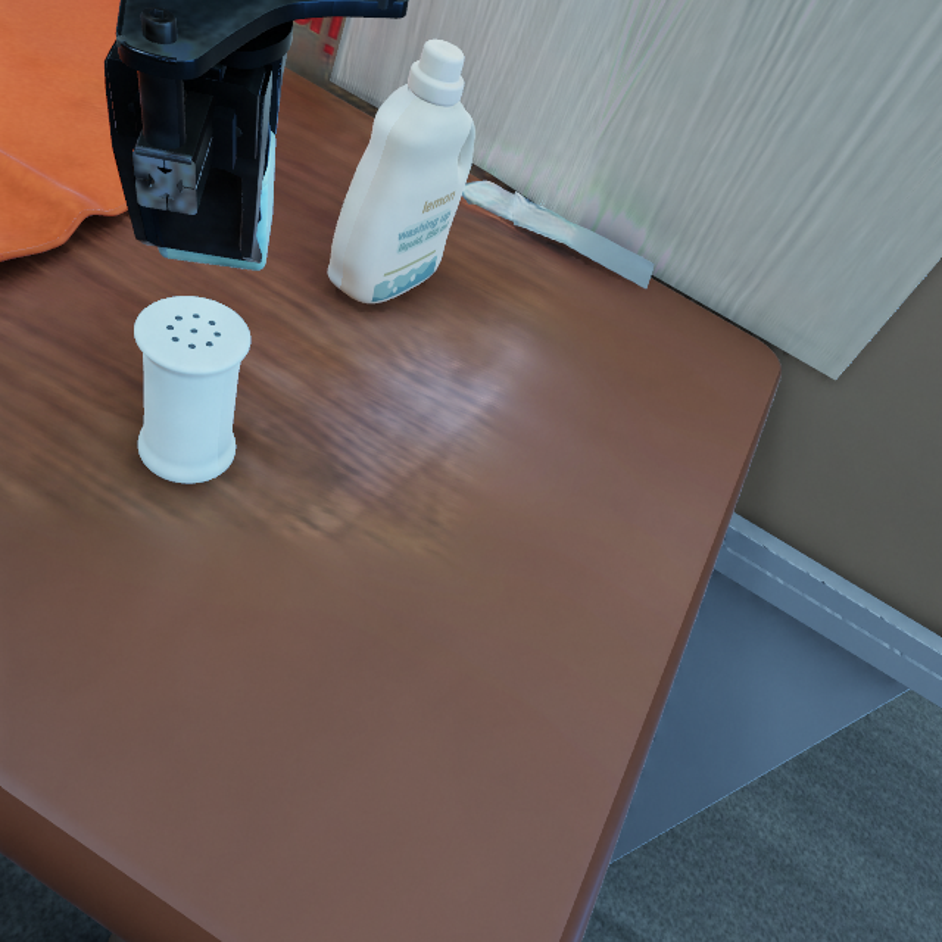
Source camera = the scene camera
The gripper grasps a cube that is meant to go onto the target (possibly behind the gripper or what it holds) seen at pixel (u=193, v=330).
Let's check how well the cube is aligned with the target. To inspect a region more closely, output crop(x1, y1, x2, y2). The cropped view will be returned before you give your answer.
crop(110, 150, 400, 440)
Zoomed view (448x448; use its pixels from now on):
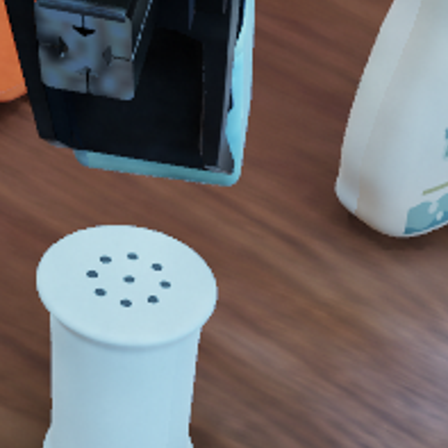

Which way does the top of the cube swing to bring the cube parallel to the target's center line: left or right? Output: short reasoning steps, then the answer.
Lower end at [166, 133]
10 mm back along its center line: [165, 81]
If it were straight, that would be at [170, 80]
The difference has a component of 5.1 px left
At about 6.75 px/mm, that's 5.1 / 6.75 = 0.8 mm
Its top leans asin(0.8 / 10) = 5° that way, so its lower end points right
Final answer: right

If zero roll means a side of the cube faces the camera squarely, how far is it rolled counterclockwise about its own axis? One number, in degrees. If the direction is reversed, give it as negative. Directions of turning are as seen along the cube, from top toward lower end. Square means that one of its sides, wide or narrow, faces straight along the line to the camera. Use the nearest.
-8

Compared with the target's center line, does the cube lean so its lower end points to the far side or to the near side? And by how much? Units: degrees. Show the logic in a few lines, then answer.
Lower end at [166, 133]
10 mm back along its center line: [165, 81]
If it were straight, that would be at [170, 80]
The difference has a component of 1.0 px to the near side
At about 3.68 px/mm, that's 1.0 / 3.68 = 0.3 mm
Its top leans asin(0.3 / 10) = 2° that way, so its lower end points to the far side
Final answer: 2° to the far side

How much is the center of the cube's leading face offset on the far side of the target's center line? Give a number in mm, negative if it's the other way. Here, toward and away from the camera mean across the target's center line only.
+8.5

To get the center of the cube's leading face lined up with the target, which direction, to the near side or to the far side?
near side

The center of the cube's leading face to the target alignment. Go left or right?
left

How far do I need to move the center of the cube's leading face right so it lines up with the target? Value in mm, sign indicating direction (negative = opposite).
-4.4

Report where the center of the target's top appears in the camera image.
[129, 279]

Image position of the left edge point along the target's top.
[35, 268]

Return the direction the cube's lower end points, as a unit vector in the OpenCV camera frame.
[-0.23, 0.60, 0.77]

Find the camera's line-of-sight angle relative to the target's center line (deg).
48

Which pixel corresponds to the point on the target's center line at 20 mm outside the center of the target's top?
[134, 186]

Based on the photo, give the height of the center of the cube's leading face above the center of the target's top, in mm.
24.9

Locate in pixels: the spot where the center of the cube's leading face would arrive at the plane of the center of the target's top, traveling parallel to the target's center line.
[157, 249]

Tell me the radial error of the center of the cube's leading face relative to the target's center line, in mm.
9.6
